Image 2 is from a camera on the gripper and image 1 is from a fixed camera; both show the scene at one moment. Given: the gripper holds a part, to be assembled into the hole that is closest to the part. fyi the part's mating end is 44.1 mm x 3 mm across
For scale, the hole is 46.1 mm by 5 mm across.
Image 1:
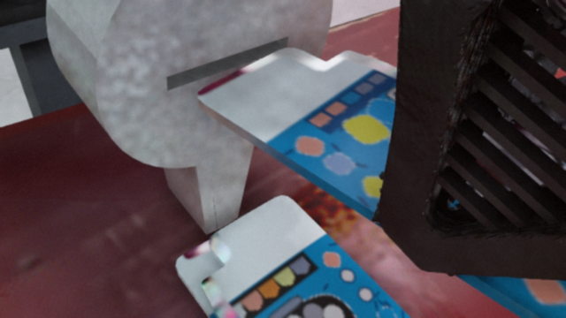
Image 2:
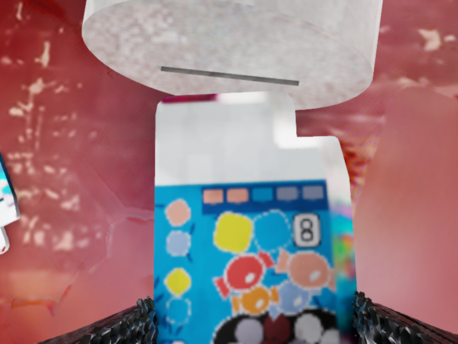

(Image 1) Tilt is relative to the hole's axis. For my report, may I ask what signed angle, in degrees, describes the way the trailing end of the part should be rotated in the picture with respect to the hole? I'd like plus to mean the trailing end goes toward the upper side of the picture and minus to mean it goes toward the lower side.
-10.4°

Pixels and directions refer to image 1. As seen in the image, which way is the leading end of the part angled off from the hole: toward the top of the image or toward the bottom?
bottom

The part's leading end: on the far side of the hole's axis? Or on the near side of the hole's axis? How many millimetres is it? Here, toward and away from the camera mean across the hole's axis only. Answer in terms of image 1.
Near side, 0.3 mm

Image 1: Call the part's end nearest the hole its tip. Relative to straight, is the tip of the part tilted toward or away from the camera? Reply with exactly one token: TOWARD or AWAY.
TOWARD

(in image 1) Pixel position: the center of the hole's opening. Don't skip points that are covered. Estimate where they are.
(232, 61)

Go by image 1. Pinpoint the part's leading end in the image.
(243, 71)

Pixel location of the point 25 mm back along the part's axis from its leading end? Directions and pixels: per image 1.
(306, 106)

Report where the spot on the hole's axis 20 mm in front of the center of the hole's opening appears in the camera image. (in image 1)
(271, 96)

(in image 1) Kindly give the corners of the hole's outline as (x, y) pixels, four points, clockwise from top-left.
(166, 76), (288, 36), (286, 48), (167, 90)

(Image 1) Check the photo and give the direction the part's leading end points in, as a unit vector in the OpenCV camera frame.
[-0.76, -0.48, 0.43]

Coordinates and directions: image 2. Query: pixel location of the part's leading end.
(223, 94)

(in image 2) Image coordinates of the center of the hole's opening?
(227, 75)

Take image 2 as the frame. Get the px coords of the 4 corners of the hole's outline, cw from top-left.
(155, 65), (299, 81), (298, 86), (160, 71)

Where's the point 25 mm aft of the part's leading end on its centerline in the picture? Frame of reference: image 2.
(225, 171)

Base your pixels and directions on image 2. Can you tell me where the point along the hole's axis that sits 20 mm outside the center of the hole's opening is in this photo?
(218, 137)

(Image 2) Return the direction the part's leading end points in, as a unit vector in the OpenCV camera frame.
[-0.02, -0.99, 0.13]

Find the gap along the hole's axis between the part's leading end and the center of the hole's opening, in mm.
6.3 mm

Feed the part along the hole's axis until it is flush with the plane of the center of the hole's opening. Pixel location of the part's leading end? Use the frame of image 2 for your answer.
(226, 75)

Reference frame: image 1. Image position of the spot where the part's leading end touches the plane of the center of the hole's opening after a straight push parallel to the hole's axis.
(231, 61)
